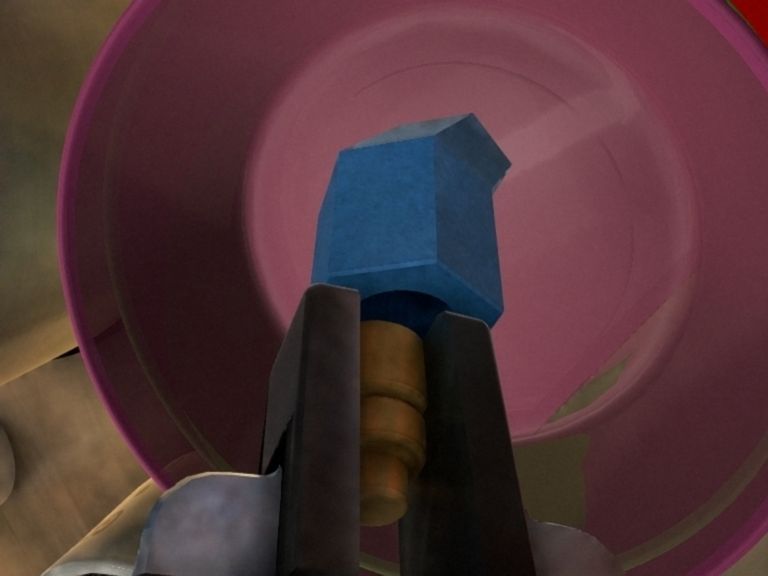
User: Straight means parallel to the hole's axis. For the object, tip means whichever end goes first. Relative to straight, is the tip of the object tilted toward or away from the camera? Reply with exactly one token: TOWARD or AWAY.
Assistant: AWAY
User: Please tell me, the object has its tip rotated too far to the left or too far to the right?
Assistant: Too far to the left.
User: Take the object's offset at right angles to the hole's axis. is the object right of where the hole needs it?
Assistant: no
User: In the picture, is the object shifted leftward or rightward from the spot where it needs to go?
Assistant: It's shifted leftward.
